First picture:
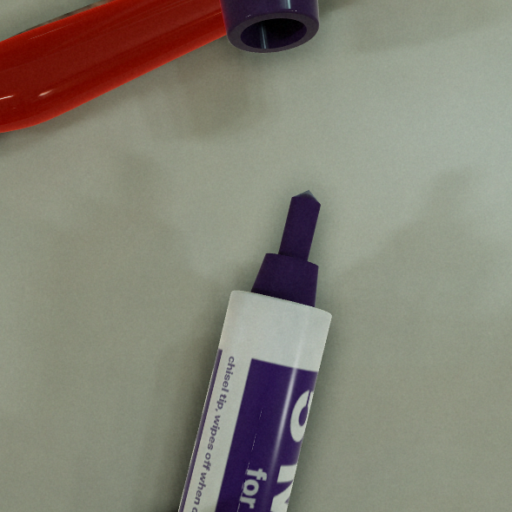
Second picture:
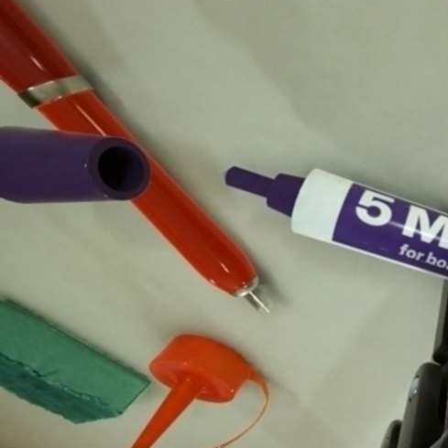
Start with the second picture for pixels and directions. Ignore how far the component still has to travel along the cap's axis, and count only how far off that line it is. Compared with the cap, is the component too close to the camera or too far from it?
Too close

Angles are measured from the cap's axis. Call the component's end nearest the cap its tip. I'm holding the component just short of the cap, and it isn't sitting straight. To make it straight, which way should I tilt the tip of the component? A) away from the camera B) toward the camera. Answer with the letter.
A

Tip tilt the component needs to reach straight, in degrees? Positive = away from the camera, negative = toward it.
+11°

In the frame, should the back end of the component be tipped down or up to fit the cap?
up

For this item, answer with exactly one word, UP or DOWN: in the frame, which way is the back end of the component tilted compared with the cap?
DOWN

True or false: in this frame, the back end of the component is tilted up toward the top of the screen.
False
